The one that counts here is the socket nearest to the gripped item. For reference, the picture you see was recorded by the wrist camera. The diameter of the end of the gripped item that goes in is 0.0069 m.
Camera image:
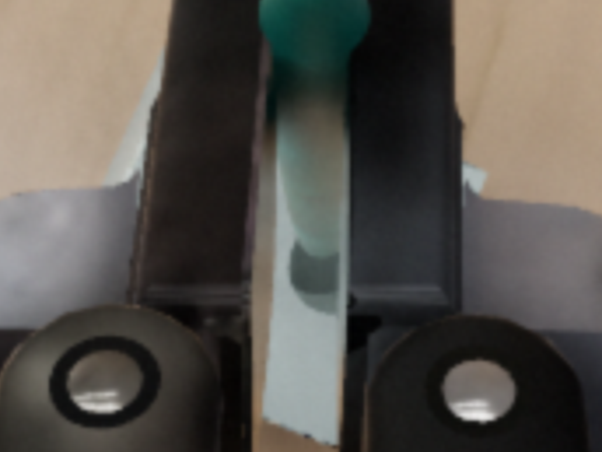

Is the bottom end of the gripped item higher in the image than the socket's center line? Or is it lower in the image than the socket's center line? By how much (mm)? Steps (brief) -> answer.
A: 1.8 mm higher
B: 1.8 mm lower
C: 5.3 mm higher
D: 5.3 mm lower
Leading end at (322, 234), socket at (336, 266)
Gap along the axis ≈ 8.7 mm
Pushed straight in, it lands at (313, 225)
Its miss has a component of 41.7 px toward the top of the picture
Scale that way ≈ 7.82 px/mm
Offset = 41.7 / 7.82 = 5.3 mm
Final answer: C
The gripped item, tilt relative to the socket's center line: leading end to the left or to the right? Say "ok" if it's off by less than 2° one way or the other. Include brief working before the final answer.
Leading end at (322, 234)
50 mm back along its center line: (320, 175)
If it were straight, that would be at (385, 299)
The difference has a component of 61.9 px to the left
At about 9.89 px/mm, that's 61.9 / 9.89 = 6.3 mm
Its back end leans asin(6.3 / 50) = 7° that way, so its leading end points to the right
Final answer: Right
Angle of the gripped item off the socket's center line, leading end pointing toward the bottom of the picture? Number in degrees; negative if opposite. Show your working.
Leading end at (322, 234)
50 mm back along its center line: (320, 175)
If it were straight, that would be at (385, 299)
The difference has a component of 123.5 px toward the top of the picture
At about 10.03 px/mm, that's 123.5 / 10.03 = 12.3 mm
Its back end leans asin(12.3 / 50) = 14° that way, so its leading end points toward the bottom of the picture
Final answer: 14
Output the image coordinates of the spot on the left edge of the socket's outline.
(288, 267)
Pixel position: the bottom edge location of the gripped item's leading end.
(322, 258)
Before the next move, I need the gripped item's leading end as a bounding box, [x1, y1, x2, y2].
[298, 210, 346, 258]
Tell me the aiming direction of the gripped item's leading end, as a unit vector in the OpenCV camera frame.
[-0.06, 0.28, 0.96]
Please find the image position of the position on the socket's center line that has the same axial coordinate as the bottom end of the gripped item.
(345, 276)
